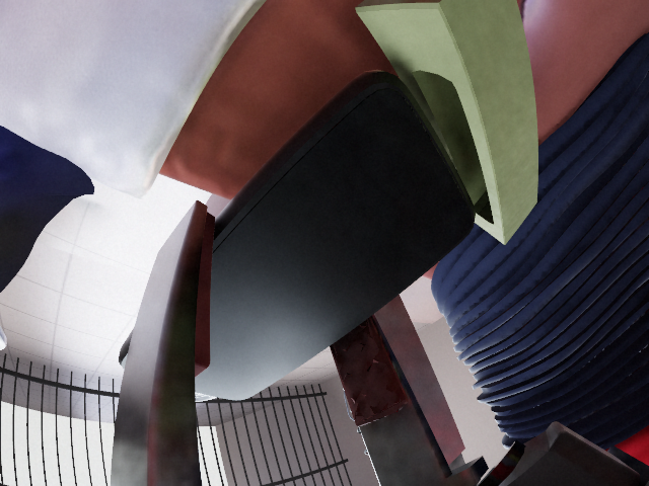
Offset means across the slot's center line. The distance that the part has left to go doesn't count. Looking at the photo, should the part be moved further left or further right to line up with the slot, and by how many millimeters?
Further right, 7 mm

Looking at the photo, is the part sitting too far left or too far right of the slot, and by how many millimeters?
Too far left, 7 mm

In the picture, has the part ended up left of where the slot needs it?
Yes

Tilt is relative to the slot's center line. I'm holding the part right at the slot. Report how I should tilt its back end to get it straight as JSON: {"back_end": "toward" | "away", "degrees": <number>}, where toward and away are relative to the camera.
{"back_end": "toward", "degrees": 5}

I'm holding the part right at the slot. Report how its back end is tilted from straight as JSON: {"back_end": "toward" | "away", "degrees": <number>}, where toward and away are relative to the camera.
{"back_end": "away", "degrees": 5}

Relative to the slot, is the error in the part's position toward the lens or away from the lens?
Toward the lens

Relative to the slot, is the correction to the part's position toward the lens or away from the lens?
Away from the lens

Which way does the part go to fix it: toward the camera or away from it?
Away from the camera, 4 mm.

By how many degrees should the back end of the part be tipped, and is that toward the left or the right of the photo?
7°, toward the right.

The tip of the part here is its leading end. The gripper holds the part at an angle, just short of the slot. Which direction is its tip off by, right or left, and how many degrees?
Right, 7 degrees

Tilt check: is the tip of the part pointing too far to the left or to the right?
right
